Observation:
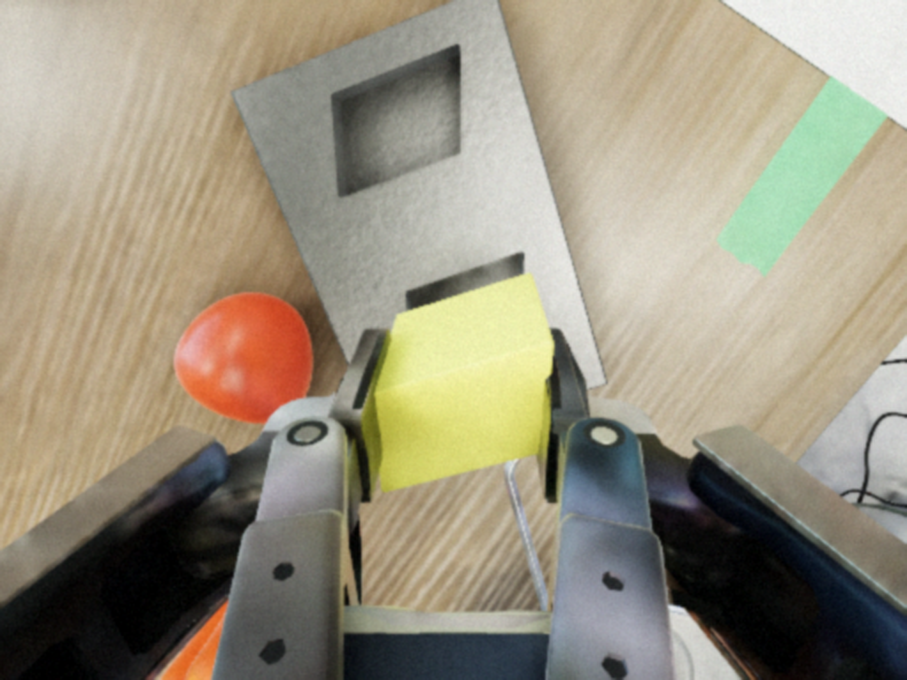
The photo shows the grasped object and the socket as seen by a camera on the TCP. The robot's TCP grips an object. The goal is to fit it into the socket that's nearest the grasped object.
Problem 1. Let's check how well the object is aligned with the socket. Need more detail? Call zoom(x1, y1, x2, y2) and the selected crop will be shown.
zoom(320, 180, 620, 480)
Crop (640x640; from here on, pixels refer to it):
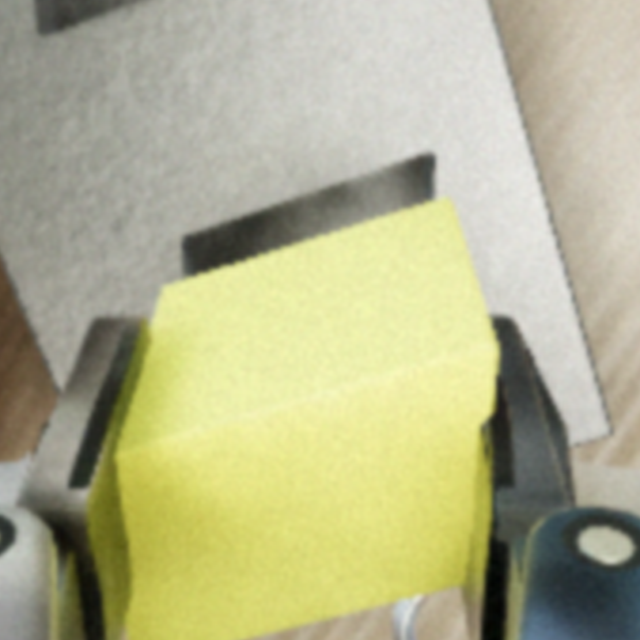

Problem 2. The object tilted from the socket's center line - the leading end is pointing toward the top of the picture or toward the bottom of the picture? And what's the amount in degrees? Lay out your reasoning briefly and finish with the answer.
Leading end at (303, 338)
30 mm back along its center line: (299, 464)
If it were straight, that would be at (302, 416)
The difference has a component of 50.0 px toward the bottom of the picture
At about 8.66 px/mm, that's 50.0 / 8.66 = 5.8 mm
Its back end leans asin(5.8 / 30) = 11° that way, so its leading end points toward the top of the picture
Answer: 11° up

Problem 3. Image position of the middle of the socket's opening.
(307, 290)

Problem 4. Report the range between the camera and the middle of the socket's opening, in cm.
16.9 cm

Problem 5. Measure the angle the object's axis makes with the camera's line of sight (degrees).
27

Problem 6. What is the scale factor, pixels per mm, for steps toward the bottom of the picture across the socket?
6.2

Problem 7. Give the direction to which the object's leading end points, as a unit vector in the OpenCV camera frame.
[0.03, -0.46, 0.89]

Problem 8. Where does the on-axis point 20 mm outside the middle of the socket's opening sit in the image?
(307, 324)

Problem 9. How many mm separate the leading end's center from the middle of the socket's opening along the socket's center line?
Can't tell exactly when looking along the axis: probably 19 to 37 mm. A look from the side would help.

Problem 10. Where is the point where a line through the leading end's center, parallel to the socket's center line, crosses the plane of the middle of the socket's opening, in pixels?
(304, 292)

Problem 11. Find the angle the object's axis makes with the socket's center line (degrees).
11
